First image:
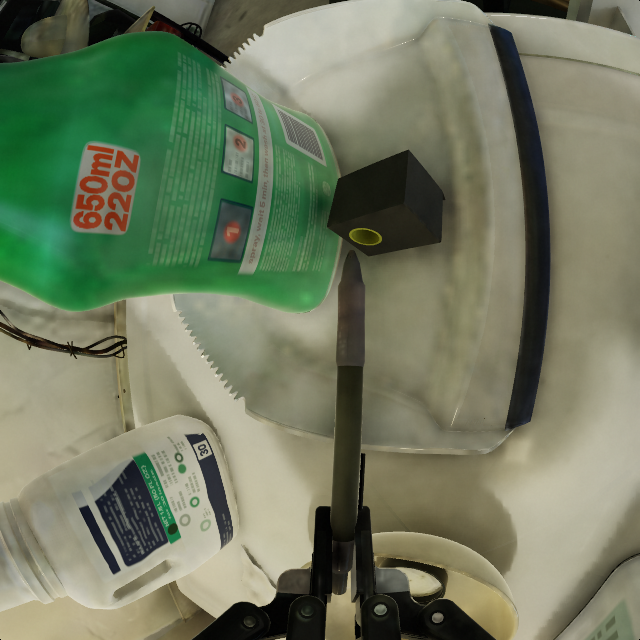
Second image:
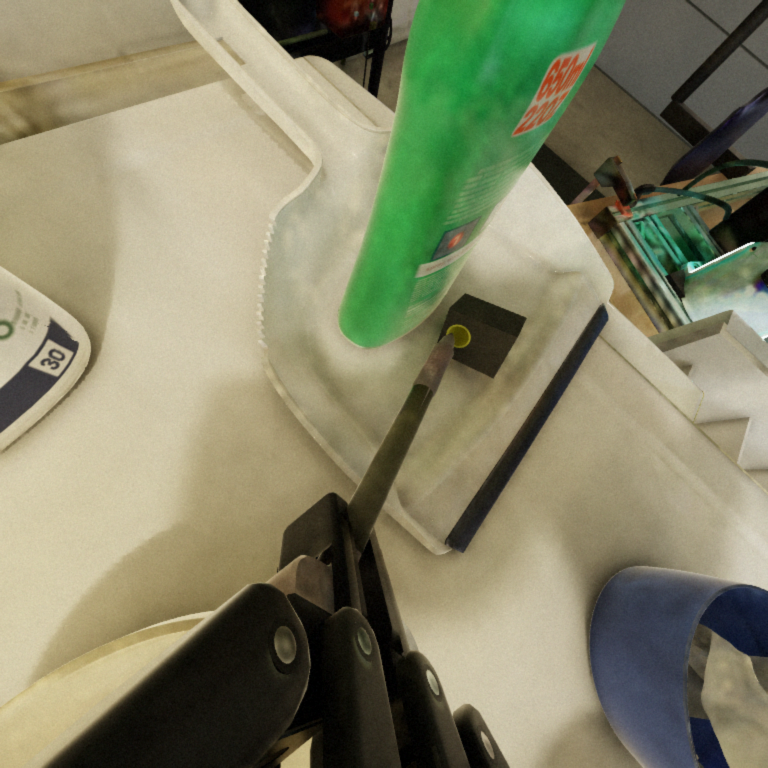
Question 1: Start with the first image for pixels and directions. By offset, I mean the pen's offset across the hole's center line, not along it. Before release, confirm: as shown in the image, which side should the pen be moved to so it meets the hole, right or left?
Right
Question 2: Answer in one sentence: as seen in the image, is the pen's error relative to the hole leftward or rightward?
Its error is leftward.
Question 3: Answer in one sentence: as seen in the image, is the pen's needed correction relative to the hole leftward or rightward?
Its needed correction is rightward.
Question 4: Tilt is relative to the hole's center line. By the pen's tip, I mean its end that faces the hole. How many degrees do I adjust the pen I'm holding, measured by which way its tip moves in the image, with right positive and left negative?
9°
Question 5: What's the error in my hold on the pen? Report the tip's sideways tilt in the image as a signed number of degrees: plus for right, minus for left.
-9°
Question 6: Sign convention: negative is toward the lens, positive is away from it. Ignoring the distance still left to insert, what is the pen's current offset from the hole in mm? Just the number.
-1
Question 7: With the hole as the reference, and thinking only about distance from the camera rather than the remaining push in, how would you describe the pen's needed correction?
Further from the camera
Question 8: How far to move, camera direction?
1 mm away from the camera.
